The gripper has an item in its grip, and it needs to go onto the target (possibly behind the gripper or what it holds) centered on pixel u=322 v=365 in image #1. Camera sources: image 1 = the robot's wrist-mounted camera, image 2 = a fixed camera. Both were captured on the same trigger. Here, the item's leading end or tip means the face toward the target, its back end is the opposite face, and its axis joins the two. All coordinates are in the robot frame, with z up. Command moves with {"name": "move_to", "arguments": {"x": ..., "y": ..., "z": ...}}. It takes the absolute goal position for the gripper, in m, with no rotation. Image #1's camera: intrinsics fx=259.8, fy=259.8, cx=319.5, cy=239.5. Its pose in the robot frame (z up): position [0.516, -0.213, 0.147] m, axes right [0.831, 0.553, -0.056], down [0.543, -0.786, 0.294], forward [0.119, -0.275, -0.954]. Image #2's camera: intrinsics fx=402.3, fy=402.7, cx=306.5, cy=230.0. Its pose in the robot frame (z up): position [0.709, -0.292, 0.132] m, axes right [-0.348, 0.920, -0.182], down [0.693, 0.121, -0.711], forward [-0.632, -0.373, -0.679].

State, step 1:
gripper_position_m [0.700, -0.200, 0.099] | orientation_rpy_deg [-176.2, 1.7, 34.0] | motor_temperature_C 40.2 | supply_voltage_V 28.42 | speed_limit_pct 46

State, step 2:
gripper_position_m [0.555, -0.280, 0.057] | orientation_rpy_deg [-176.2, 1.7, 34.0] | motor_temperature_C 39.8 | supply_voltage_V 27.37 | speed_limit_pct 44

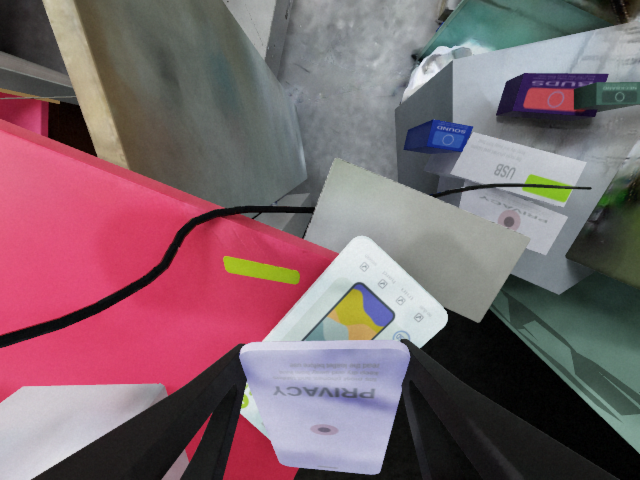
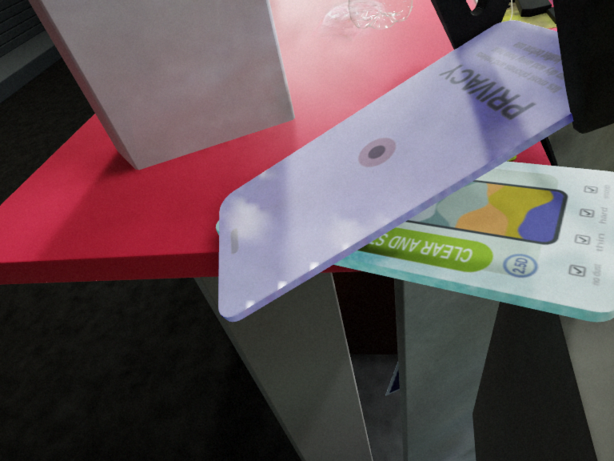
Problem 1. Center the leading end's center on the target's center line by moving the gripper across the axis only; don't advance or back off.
{"name": "move_to", "arguments": {"x": 0.546, "y": -0.273, "z": 0.057}}

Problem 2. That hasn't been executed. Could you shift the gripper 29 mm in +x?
{"name": "move_to", "arguments": {"x": 0.584, "y": -0.280, "z": 0.057}}

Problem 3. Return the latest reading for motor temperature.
39.8 C

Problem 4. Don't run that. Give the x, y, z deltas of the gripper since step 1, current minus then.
[-0.145, -0.080, -0.042]
